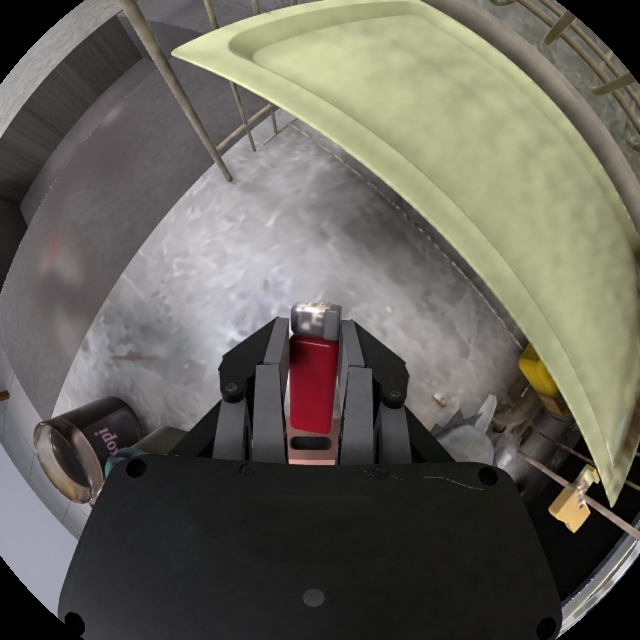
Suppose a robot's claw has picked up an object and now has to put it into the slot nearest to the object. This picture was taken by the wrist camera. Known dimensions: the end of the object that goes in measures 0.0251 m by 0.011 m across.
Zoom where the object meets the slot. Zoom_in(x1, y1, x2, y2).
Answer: zoom_in(180, 270, 400, 490)
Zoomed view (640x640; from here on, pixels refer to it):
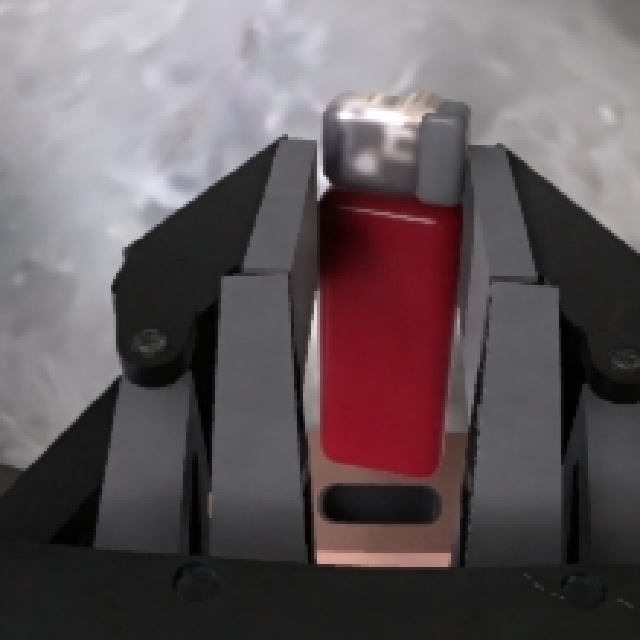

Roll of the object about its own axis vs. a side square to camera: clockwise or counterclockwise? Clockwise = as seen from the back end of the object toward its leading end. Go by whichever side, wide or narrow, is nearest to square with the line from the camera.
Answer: Clockwise

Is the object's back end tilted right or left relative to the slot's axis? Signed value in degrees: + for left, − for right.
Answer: -1

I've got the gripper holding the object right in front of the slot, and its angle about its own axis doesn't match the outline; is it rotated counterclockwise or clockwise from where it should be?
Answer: It's rotated 14° clockwise from where it should be.

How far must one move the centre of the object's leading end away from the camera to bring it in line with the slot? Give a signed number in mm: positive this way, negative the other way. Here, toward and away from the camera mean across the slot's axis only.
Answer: 6.4

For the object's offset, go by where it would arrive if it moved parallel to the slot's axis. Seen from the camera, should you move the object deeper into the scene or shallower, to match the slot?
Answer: Deeper

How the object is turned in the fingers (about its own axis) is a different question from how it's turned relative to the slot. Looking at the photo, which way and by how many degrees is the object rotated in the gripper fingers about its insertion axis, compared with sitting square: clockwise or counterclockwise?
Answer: clockwise, 13°

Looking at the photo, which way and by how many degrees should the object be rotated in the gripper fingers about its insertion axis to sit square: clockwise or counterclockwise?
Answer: counterclockwise, 13°

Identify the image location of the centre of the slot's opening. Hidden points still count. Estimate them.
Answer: [379, 503]

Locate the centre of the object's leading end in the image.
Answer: [381, 461]

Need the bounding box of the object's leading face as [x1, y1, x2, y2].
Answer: [325, 439, 437, 483]

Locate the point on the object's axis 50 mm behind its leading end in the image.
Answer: [390, 254]

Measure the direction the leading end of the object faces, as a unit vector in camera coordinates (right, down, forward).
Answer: [-0.05, 0.93, 0.37]

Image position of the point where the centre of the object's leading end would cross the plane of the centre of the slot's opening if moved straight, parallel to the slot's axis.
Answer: [379, 524]
